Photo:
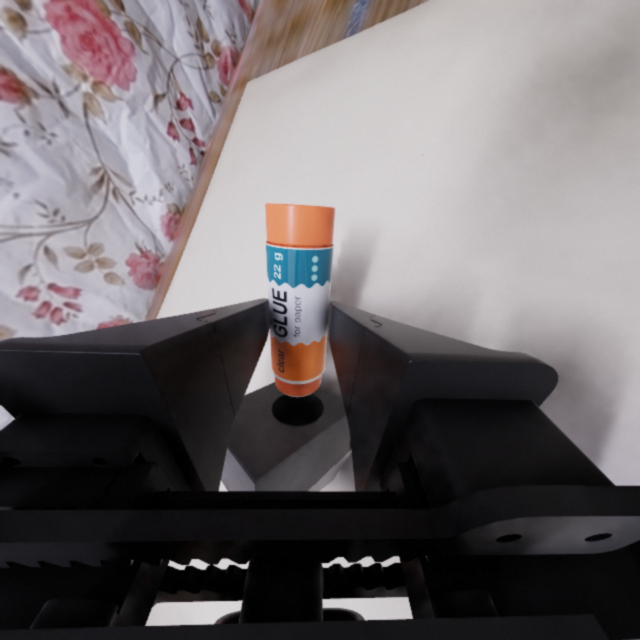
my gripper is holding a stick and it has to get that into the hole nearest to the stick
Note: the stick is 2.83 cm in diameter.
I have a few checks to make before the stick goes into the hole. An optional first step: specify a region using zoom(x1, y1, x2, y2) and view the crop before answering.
zoom(100, 150, 460, 510)
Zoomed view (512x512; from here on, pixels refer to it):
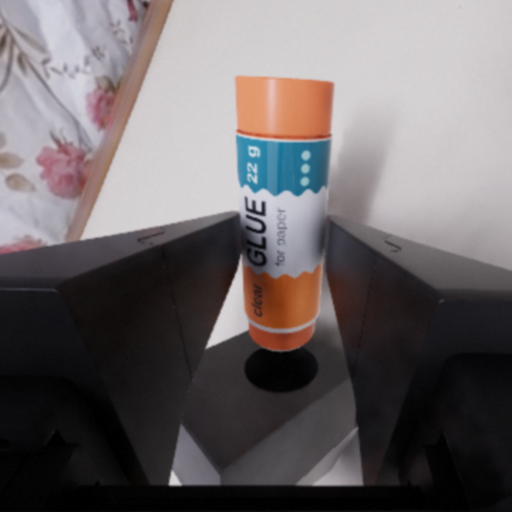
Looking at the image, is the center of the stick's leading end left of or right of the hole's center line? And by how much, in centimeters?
0.0 cm
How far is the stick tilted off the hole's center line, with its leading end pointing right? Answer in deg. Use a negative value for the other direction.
0
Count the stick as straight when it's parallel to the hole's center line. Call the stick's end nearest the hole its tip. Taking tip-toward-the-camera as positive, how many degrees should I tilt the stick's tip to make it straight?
8 degrees
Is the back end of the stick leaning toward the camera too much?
Yes
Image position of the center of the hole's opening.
[281, 365]
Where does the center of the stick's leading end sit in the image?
[281, 331]
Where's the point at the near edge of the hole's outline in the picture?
[281, 392]
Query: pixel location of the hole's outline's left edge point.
[244, 365]
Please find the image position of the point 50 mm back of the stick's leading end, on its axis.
[283, 212]
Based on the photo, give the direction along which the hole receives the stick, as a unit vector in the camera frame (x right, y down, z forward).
[-0.05, 0.96, 0.29]
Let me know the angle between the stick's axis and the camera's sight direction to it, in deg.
49°
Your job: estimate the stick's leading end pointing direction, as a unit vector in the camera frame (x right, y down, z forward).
[-0.05, 0.90, 0.43]
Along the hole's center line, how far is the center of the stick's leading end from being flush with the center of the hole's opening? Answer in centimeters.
1.4 cm
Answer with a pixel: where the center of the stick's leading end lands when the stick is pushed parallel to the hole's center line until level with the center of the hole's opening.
[281, 362]
